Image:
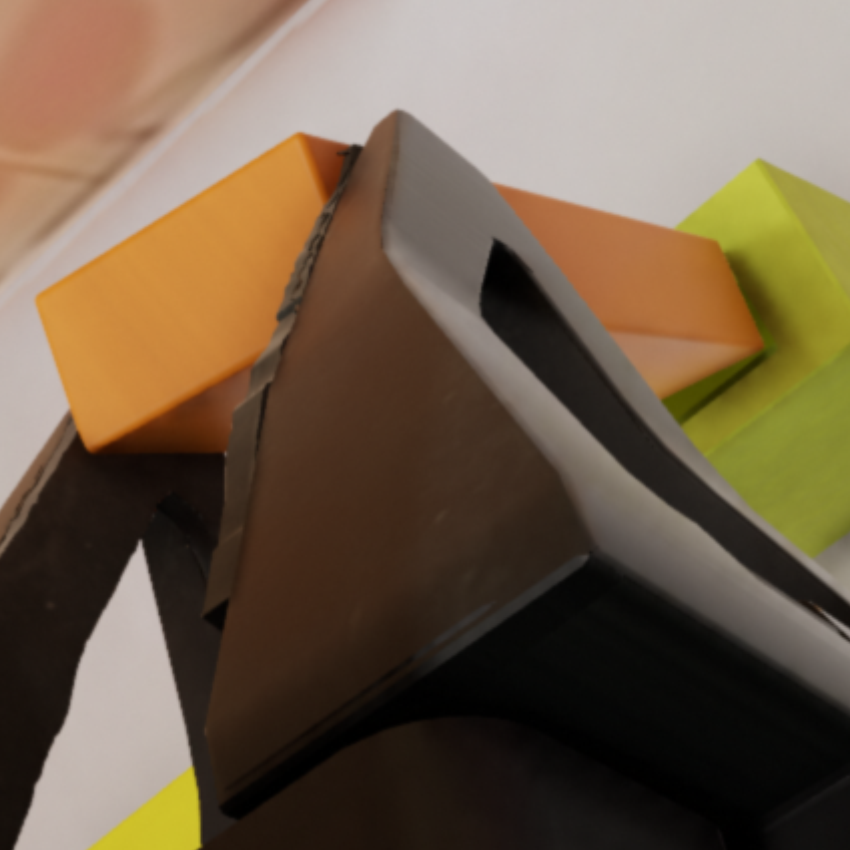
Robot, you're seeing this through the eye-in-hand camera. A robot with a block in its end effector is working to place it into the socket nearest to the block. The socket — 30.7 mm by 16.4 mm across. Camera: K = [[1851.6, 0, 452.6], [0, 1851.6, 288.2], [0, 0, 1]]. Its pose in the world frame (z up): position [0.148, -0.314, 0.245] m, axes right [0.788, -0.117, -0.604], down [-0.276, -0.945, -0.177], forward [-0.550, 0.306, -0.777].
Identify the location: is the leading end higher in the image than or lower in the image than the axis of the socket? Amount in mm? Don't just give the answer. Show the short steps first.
Leading end at (639, 345), socket at (650, 369)
Gap along the axis ≈ 5.0 mm
Pushed straight in, it lands at (660, 351)
Its miss has a component of 20.0 px toward the top of the picture
Scale that way ≈ 8.26 px/mm
Offset = 20.0 / 8.26 = 2.4 mm
=> 2.4 mm higher
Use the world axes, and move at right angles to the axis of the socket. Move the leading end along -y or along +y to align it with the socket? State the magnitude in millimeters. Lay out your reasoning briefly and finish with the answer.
Move toward the bottom of the picture ≈ 2.4 mm, along [-0.48, -0.88, 0.00]
Move to the far side ≈ 0.7 mm, along [-0.88, 0.48, 0.00]
y: 2.4 × -0.88 + 0.7 × 0.48 = -1.8 mm
=> 1.8 mm -y
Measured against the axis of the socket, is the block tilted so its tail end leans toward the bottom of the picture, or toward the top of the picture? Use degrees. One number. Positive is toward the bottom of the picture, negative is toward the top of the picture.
4
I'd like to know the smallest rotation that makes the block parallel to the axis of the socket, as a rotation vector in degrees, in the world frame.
[-8, -7, 0]
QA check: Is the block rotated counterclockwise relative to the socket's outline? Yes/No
No
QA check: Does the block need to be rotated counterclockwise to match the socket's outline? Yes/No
Yes
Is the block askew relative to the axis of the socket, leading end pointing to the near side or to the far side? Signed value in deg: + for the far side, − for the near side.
10
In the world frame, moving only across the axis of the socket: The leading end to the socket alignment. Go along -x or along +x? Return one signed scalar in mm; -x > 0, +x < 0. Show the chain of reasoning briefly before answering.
Move toward the bottom of the picture ≈ 2.4 mm, along [-0.48, -0.88, 0.00]
Move to the far side ≈ 0.7 mm, along [-0.88, 0.48, 0.00]
x: 2.4 × -0.48 + 0.7 × -0.88 = -1.8 mm
=> 1.8
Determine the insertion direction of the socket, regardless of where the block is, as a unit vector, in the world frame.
[0.00, 0.00, -1.00]
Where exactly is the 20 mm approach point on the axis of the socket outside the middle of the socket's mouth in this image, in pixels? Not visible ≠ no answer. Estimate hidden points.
(558, 344)
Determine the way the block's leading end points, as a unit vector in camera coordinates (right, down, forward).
[0.48, 0.07, 0.88]
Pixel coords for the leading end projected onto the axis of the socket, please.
(629, 363)
